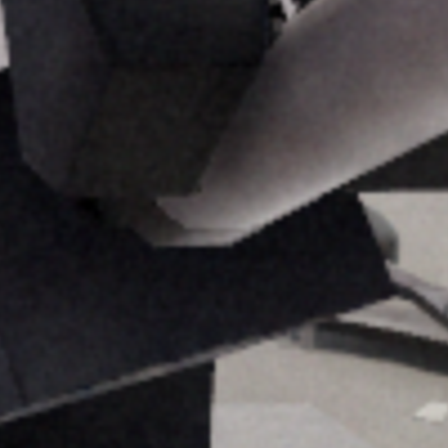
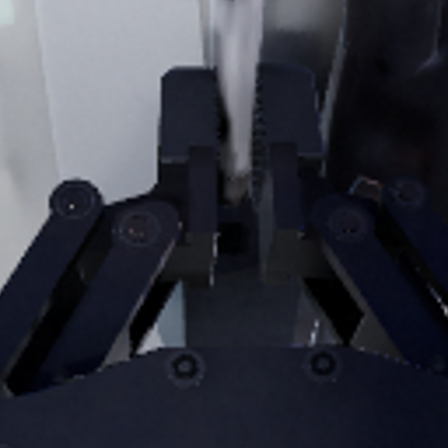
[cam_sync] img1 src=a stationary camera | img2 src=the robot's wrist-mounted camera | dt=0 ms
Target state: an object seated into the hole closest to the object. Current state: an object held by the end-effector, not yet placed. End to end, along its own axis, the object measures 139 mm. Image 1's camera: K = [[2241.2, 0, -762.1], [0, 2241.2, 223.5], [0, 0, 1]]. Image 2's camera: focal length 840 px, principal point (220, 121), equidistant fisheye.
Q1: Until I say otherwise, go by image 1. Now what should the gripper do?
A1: Shift the object 3.0 mm up in the image. Then push it straight in.
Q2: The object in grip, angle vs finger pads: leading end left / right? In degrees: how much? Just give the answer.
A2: left, 0.1°
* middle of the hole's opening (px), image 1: (137, 163)
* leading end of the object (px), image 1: (179, 190)
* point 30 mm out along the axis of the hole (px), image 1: (297, 49)
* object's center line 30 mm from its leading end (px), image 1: (360, 77)
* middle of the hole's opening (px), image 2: (230, 237)
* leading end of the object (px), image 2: (229, 196)
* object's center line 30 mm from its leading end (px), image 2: (235, 57)
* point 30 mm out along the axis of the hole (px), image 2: (235, 108)
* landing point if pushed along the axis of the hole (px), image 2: (228, 226)
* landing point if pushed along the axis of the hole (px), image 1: (145, 212)
